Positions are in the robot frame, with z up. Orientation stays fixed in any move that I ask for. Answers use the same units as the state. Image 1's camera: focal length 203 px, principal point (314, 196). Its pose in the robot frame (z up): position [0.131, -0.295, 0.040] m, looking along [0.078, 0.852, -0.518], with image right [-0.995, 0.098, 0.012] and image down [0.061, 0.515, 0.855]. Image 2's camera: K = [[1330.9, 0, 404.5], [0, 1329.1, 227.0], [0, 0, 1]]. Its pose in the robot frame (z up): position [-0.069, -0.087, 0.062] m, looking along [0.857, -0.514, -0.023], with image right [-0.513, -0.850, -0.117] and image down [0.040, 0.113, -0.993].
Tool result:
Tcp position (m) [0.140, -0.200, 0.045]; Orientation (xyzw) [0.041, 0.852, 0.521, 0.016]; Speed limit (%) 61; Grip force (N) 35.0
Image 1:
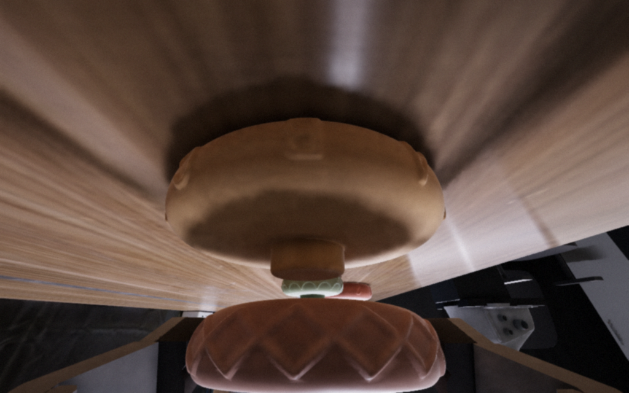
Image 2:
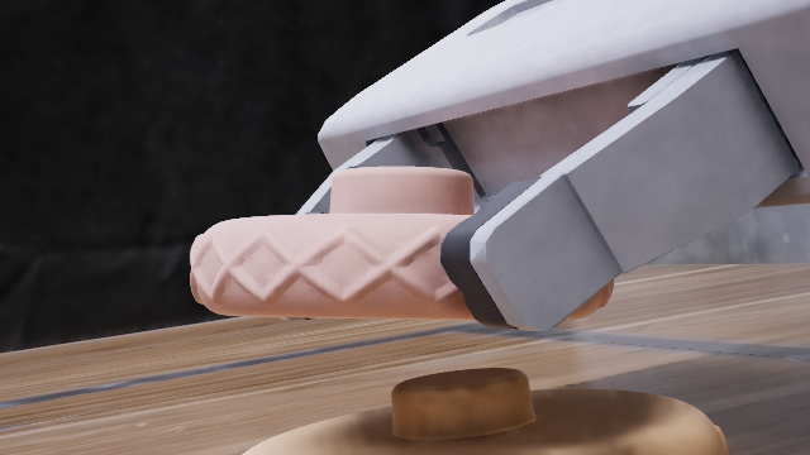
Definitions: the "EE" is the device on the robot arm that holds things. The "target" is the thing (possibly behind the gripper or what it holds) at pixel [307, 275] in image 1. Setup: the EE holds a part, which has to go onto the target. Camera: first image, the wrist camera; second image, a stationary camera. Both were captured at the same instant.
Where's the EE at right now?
[0.140, -0.200, 0.045]
